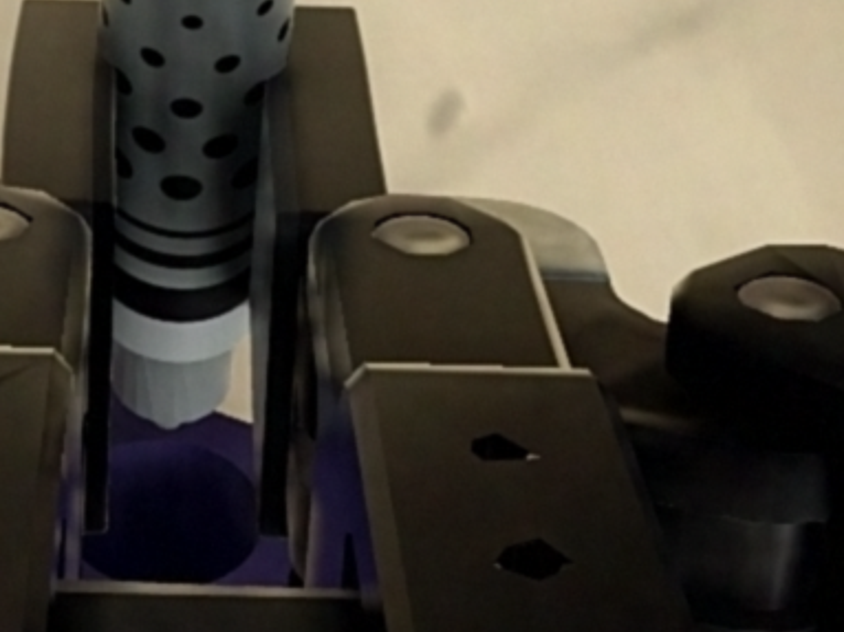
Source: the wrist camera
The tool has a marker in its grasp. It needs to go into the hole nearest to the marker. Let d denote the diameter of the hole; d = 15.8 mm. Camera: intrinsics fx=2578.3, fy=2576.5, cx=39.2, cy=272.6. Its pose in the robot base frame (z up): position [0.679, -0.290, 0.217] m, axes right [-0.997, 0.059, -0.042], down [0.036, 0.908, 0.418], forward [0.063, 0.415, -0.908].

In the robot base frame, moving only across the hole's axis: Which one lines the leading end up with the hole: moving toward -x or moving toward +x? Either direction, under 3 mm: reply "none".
none

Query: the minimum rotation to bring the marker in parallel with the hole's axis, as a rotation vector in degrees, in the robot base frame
[10, -1, 0]

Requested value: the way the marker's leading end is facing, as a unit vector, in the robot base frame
[0.07, 0.88, -0.46]

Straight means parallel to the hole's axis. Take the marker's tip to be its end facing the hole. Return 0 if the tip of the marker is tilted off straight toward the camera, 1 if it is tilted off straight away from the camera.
1

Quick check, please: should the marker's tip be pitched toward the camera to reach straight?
Yes

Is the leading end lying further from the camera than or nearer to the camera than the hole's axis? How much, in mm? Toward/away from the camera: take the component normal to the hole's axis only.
further, 7.7 mm

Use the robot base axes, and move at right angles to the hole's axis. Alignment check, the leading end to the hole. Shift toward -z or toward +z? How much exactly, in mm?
+z, 7.4 mm

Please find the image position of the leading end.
[167, 421]

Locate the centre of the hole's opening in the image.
[161, 512]

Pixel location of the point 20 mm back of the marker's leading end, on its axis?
[177, 266]

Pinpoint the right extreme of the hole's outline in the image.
[263, 519]

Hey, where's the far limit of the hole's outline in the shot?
[166, 439]

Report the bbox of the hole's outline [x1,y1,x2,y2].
[60, 439, 263, 589]

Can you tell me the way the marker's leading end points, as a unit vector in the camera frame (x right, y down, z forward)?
[0.00, 0.61, 0.79]

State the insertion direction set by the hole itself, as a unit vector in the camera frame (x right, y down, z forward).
[-0.01, 0.74, 0.67]

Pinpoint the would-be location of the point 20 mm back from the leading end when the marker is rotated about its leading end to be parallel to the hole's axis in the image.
[180, 230]

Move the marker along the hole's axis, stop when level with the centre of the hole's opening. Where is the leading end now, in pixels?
[166, 441]
